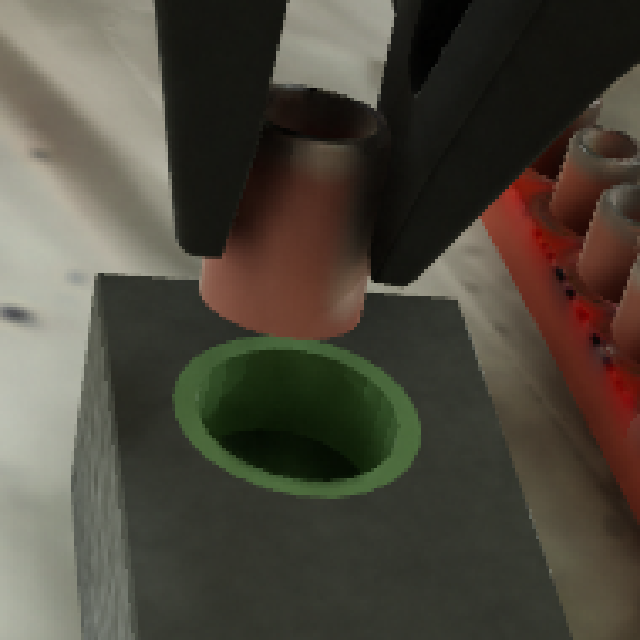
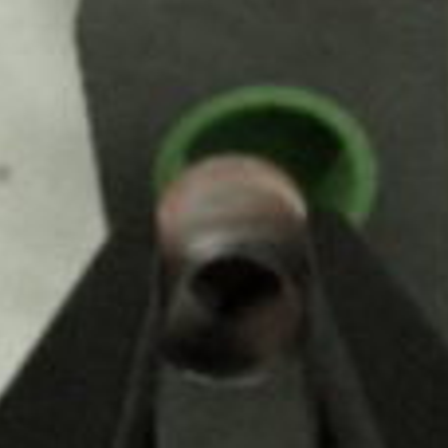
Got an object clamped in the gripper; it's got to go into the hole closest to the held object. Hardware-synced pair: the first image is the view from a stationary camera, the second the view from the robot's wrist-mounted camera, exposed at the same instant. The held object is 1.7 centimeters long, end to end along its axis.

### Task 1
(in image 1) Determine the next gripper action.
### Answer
Tilt the object's tail end 10 degrees towards the camera, pivoting on its leading end. Move the object 4 mm right and 1 mm towards the camera. Then guide it straight in.
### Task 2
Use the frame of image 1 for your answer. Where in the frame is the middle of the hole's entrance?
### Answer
(298, 412)
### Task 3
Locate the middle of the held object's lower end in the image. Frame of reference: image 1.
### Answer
(280, 300)
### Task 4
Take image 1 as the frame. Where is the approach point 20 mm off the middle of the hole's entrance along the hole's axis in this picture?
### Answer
(344, 226)
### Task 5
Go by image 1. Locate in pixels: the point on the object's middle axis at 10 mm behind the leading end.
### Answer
(301, 191)
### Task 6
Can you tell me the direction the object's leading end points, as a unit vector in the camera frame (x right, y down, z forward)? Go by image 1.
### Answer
[-0.21, 0.80, 0.56]
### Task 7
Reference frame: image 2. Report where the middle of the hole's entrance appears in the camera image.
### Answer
(265, 181)
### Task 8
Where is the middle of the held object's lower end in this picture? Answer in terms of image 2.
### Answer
(232, 223)
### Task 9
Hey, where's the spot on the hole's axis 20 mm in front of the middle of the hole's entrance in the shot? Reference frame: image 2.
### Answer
(274, 310)
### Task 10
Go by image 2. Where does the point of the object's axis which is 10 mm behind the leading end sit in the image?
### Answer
(235, 273)
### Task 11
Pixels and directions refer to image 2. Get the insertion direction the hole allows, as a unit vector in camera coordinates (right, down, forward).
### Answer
[0.00, -0.35, 0.94]
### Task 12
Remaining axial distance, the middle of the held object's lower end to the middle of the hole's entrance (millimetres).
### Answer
10 mm
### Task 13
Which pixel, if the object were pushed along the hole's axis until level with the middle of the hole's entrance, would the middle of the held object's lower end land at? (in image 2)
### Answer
(230, 163)
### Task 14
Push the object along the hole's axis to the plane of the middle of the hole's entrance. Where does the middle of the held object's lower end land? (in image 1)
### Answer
(260, 392)
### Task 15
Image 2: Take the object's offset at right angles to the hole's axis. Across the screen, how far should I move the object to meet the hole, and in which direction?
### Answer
3 mm to the right
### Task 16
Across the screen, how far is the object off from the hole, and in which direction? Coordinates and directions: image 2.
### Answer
3 mm to the left
